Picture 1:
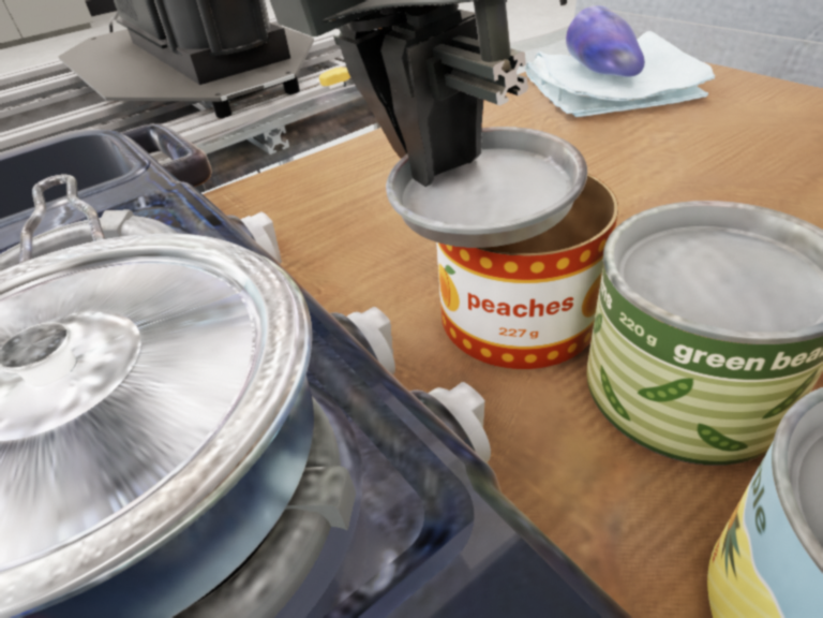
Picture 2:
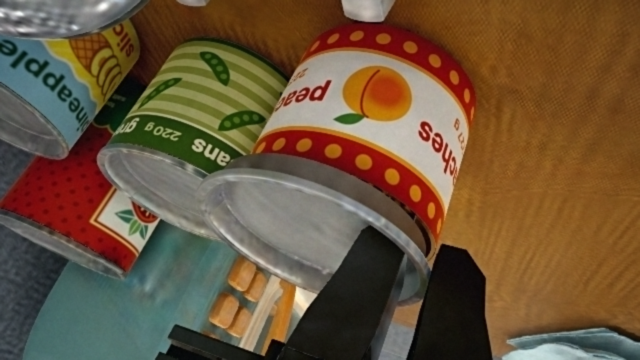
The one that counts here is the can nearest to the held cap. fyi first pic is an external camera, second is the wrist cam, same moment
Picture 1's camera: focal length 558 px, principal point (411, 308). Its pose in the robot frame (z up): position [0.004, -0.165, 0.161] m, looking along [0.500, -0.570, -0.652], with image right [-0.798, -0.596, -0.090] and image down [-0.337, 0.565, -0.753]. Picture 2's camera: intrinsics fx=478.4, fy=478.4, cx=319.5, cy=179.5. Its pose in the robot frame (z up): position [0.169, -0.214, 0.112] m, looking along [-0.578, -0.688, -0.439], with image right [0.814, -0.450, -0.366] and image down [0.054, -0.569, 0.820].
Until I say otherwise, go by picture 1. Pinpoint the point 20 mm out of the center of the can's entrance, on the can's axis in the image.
(526, 152)
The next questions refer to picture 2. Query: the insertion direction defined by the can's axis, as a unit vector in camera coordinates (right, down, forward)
[0.37, -0.82, 0.44]
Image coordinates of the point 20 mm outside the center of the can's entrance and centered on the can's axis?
(309, 276)
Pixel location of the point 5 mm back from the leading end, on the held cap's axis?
(313, 237)
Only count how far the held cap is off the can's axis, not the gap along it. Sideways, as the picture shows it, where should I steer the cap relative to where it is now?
Further right
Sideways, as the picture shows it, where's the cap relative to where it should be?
Too far left
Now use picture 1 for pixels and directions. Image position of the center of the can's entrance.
(524, 203)
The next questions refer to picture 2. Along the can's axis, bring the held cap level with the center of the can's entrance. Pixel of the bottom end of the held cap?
(331, 194)
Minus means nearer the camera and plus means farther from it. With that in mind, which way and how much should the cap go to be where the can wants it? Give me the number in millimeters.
+16 mm
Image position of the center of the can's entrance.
(333, 219)
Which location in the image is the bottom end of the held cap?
(319, 222)
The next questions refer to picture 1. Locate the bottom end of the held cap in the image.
(485, 195)
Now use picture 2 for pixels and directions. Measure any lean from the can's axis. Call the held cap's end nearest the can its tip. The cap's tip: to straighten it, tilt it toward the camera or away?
Toward, by 3°.
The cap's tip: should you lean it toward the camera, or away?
toward
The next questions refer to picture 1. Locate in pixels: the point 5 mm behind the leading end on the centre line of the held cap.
(484, 182)
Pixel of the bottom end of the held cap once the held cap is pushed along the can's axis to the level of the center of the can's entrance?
(485, 218)
